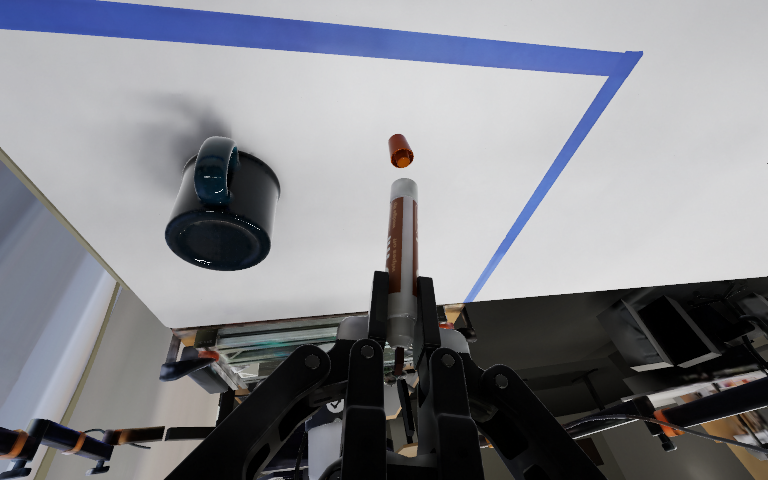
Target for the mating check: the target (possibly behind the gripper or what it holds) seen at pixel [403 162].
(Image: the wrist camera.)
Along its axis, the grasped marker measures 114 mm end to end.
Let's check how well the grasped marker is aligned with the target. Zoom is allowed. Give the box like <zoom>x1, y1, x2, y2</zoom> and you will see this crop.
<zoom>330, 80, 480, 230</zoom>
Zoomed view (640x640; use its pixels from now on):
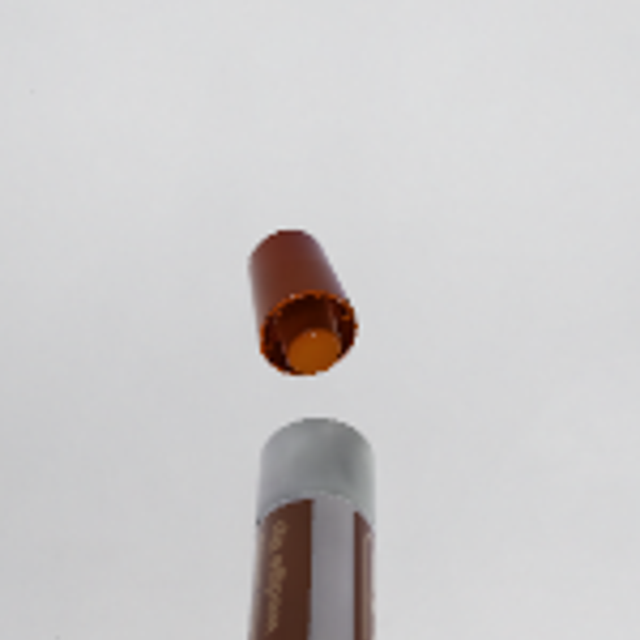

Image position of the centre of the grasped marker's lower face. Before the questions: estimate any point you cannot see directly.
(317, 462)

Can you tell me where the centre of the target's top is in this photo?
(314, 353)

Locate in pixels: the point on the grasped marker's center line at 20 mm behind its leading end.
(314, 556)

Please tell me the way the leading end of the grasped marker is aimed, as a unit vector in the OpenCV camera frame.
[0.06, -0.77, 0.64]

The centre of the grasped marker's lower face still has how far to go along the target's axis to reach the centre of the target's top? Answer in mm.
41.1 mm

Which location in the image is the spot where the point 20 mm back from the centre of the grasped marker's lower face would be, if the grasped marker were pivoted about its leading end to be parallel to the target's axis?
(345, 555)

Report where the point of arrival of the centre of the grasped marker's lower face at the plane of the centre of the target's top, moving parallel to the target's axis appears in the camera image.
(268, 303)

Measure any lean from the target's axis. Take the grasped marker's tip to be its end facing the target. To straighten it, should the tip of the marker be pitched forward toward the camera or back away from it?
The tip should be pitched forward toward the camera.

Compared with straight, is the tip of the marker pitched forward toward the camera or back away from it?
The tip is pitched back away from the camera.

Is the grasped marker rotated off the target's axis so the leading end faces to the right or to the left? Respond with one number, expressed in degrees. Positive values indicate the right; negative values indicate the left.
12

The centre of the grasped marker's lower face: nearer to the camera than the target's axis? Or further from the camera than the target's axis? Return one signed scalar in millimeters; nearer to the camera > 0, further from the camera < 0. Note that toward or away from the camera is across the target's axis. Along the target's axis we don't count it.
13.1

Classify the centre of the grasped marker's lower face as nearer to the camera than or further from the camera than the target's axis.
Nearer
